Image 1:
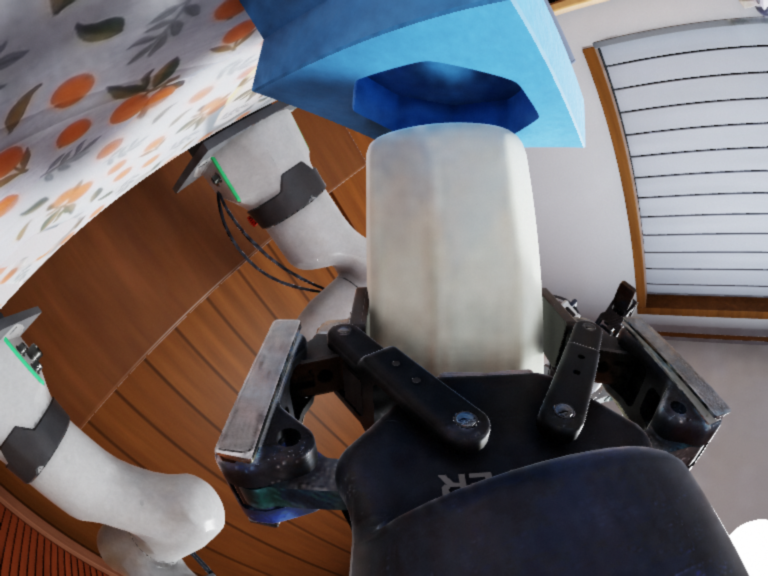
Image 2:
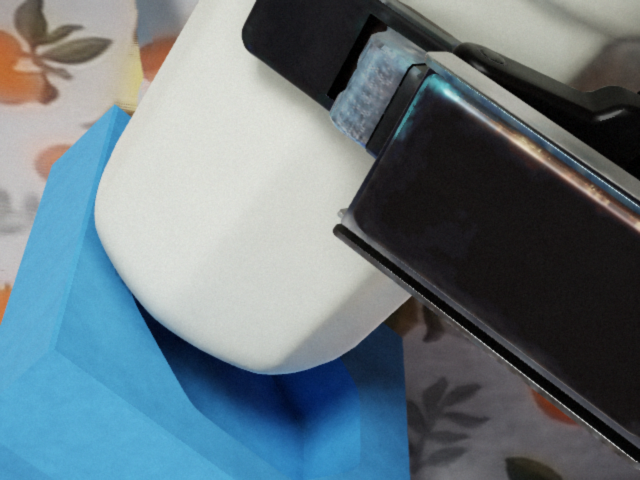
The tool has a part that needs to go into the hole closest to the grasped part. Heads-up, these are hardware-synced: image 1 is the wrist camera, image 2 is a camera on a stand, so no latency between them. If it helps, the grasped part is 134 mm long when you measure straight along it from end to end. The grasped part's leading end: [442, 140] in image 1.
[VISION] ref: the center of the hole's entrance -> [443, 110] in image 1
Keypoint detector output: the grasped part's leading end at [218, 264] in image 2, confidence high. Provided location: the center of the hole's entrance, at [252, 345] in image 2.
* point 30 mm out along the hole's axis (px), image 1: [437, 184]
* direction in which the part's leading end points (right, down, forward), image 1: [-0.08, -0.98, -0.20]
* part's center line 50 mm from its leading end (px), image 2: [343, 110]
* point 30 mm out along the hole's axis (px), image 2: [346, 267]
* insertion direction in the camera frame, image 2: [-0.70, 0.59, 0.40]
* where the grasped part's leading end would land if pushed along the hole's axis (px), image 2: [201, 279]
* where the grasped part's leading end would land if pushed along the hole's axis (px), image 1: [443, 127]

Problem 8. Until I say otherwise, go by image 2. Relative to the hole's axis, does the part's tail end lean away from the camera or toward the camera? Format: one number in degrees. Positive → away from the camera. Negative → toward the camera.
-8

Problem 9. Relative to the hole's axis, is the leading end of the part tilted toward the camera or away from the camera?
away

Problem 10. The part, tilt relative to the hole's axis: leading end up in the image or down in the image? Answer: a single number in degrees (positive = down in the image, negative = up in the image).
8

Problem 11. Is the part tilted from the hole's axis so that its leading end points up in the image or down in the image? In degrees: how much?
down, 8°
